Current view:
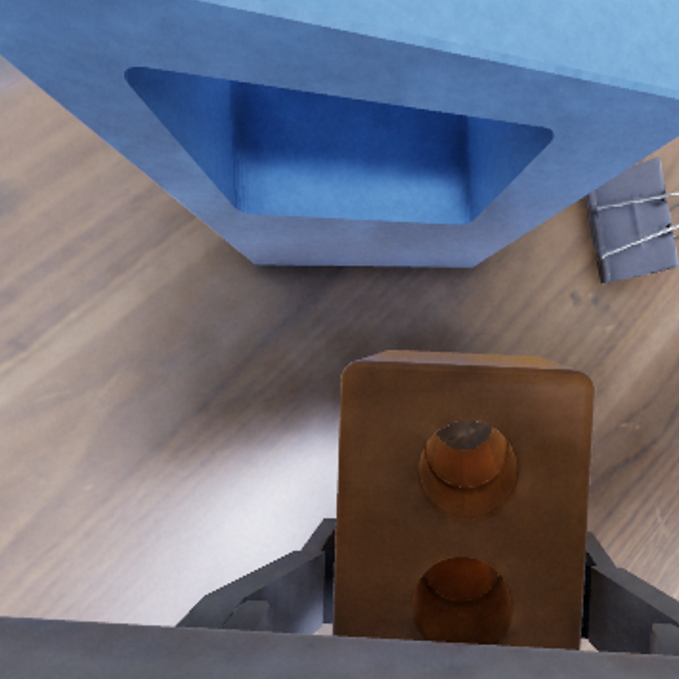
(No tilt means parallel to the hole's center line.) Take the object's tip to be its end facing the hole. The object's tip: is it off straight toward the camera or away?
Toward, by 2.2°.

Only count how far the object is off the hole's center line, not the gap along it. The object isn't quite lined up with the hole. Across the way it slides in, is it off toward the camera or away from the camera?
away

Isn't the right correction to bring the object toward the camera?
Yes

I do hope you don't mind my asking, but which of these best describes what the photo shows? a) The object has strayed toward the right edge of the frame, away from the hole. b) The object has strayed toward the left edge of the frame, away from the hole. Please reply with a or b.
a

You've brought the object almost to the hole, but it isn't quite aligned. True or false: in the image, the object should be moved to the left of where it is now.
True

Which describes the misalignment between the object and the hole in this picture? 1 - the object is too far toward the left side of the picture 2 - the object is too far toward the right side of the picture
2

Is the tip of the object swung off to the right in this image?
Yes.

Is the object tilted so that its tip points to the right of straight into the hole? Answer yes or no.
yes

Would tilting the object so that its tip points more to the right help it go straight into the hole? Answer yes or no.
no
